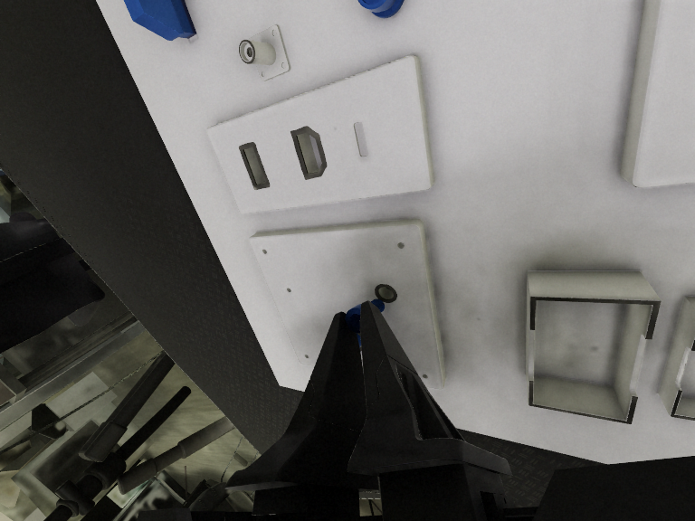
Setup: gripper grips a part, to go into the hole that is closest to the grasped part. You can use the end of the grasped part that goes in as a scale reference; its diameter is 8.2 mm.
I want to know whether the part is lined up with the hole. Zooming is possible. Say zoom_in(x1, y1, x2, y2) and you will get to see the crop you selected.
zoom_in(310, 260, 410, 360)
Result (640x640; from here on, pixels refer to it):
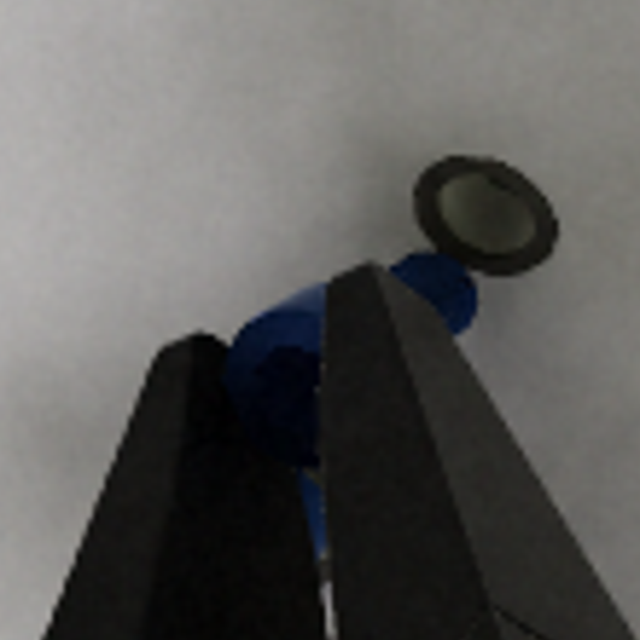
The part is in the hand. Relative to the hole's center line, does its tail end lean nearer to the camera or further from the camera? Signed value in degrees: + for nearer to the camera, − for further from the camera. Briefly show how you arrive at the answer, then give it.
Leading end at (435, 294)
20 mm back along its center line: (340, 359)
If it were straight, that would be at (352, 441)
The difference has a component of 52.0 px nearer to the camera
At about 8.62 px/mm, that's 52.0 / 8.62 = 6.0 mm
Its tail end leans asin(6.0 / 20) = 17° that way, so its leading end points further from the camera
So: 17
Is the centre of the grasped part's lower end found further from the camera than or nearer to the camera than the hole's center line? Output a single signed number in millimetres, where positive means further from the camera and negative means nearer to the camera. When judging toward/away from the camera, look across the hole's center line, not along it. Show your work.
Leading end at (435, 294), hole at (484, 217)
Gap along the axis ≈ 2.0 mm
Pushed straight in, it lands at (442, 280)
Its miss has a component of 75.9 px further from the camera
Scale that way ≈ 8.51 px/mm
Offset = 75.9 / 8.51 = 8.9 mm
So: 8.9
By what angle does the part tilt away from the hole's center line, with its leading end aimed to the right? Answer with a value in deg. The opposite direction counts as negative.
11
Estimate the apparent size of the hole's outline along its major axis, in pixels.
103
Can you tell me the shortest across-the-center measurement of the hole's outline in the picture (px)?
77
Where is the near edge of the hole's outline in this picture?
(503, 182)
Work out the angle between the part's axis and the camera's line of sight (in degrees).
27
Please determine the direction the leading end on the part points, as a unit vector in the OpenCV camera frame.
[0.46, -0.13, 0.88]
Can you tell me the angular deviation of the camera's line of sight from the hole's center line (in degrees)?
40
